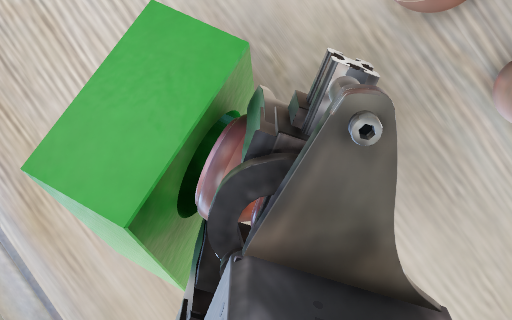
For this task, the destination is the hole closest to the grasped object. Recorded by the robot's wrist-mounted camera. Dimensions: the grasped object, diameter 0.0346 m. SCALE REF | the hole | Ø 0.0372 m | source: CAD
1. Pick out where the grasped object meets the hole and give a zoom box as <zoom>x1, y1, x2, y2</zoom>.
<zoom>80, 10, 340, 270</zoom>
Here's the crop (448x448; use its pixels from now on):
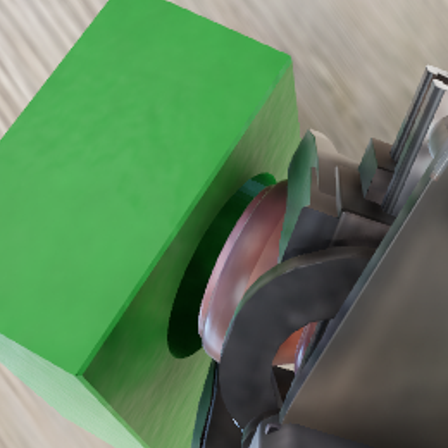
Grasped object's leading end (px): (238,261)
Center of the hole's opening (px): (225,266)
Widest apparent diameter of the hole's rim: 206 px
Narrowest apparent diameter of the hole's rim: 63 px
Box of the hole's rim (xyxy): [167, 172, 278, 358]
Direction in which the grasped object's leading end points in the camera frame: [-0.89, -0.42, 0.16]
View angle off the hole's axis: 72 deg
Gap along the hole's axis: 3.2 mm
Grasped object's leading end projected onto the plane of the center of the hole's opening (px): (222,253)
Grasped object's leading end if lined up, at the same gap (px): (240,274)

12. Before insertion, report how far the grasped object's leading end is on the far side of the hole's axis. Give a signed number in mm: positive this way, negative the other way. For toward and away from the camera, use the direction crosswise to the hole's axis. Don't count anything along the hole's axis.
-5.1

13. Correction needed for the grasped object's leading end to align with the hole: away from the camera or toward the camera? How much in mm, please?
Away, 5.1 mm

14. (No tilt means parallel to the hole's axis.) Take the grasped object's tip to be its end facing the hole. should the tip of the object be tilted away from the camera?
yes

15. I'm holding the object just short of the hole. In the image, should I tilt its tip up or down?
Up

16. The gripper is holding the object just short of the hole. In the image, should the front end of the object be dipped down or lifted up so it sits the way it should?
up
